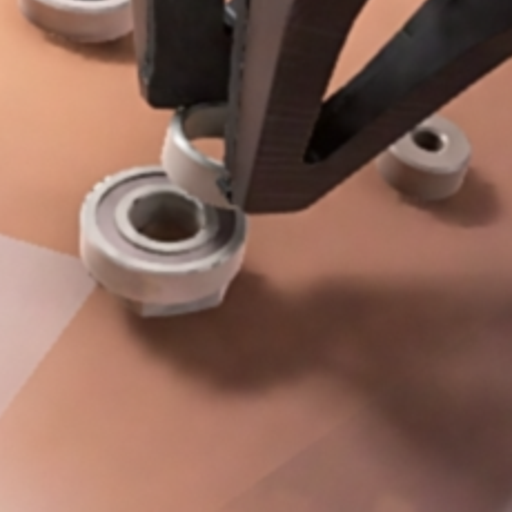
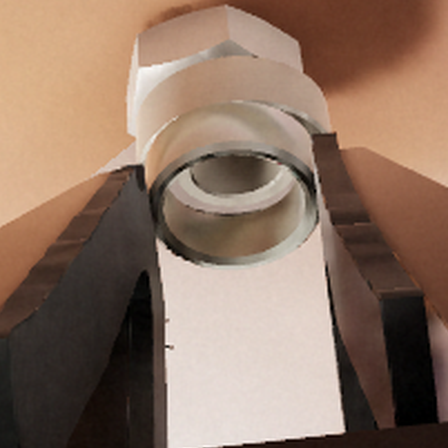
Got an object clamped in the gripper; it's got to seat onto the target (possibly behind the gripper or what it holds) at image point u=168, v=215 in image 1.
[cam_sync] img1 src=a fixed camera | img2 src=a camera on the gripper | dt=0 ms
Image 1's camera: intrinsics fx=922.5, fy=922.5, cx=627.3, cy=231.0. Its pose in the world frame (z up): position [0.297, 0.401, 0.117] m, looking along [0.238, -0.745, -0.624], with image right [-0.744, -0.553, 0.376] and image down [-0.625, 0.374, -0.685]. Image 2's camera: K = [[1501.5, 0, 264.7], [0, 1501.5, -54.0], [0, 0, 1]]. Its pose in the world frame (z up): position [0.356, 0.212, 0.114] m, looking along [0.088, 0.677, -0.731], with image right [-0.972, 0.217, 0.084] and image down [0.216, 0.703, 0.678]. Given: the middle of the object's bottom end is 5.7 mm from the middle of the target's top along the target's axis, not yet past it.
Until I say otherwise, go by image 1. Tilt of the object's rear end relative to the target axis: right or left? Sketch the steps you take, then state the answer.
Leading end at (227, 171)
10 mm back along its center line: (243, 117)
If it were straight, that would be at (234, 119)
The difference has a component of 9.2 px right
At about 7.81 px/mm, that's 9.2 / 7.81 = 1.2 mm
Its rear end leans asin(1.2 / 10) = 7° that way, so its leading end points left
=> Right
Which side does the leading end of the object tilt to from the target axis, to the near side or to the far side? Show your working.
If it were straight, the object would be seen about 47° from end-on
It's seen about 52° from end-on
Its rear end leans 52 - 47 = 5° to the far side, so its leading end points to the near side
=> Near side
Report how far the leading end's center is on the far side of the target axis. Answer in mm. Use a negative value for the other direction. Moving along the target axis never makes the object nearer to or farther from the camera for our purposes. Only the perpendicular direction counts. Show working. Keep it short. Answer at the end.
Image 1: leading end at (227, 171), target at (168, 215)
Image 2: leading end at (231, 162), target at (237, 169)
Let g be the gap along the axis, d the offset away from image 1's camera, and s the offset to the right in image 1
s ≈ 7.0 mm
In image 1 it looks 7.0 mm out along the axis: 0.7 g + 0.72 d - 0.02 s = 7.0
In image 2 it looks -0.7 mm out along the axis: 0.78 g - 0.31 d - 0.54 s = -0.7
Solving: g = 5.7 mm, d = 4.4 mm
=> 4.4
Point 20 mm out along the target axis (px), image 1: (178, 107)
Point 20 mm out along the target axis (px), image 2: (251, 328)
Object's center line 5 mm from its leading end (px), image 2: (234, 197)
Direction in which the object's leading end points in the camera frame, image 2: [-0.06, -0.57, 0.82]
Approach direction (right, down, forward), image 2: [-0.08, -0.68, 0.73]
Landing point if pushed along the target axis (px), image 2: (228, 120)
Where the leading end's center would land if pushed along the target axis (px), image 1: (223, 199)
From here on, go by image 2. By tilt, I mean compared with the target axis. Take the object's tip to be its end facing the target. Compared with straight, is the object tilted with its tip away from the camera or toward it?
It's tilted with its tip away from the camera.
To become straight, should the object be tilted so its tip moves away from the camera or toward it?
It should be tilted so its tip moves toward the camera.
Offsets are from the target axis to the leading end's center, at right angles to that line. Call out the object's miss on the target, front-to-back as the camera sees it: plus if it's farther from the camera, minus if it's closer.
-8.3 mm
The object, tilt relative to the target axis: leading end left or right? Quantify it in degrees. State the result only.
1° right
